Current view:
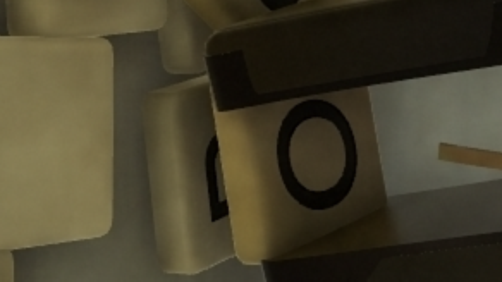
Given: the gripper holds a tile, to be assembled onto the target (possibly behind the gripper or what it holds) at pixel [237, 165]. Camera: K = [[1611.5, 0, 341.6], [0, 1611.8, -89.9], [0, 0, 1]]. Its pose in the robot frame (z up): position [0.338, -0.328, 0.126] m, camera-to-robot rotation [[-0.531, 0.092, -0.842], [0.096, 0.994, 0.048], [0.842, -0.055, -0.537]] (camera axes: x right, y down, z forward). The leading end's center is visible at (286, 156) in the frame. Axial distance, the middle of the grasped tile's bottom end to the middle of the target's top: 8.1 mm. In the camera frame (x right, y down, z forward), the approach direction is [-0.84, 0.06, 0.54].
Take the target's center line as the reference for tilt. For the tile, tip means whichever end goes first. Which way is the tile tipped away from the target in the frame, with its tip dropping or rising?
dropping

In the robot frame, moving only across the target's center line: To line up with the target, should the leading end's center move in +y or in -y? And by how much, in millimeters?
2 mm +y

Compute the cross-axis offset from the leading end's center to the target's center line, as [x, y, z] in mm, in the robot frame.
[-2.3, 1.8, 0.0]

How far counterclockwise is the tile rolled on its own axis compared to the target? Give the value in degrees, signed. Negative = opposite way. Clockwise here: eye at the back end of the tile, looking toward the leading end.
-4

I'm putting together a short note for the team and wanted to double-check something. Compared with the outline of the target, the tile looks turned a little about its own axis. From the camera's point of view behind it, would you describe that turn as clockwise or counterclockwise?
Clockwise

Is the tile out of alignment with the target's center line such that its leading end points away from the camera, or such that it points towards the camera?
away

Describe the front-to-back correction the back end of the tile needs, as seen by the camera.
Leaning away from the camera

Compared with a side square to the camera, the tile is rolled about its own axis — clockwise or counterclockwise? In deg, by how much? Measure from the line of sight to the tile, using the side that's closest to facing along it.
4 degrees counterclockwise

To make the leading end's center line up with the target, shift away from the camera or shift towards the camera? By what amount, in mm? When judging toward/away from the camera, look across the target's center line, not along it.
3 mm away

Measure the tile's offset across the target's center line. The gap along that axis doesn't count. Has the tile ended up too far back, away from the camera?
No

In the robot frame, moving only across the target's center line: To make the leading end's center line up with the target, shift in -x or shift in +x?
-x

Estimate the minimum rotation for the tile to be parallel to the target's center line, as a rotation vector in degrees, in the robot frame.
[-8, -9, 0]
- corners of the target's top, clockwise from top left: (172, 93), (279, 61), (296, 231), (191, 279)
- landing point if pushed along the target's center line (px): (222, 154)
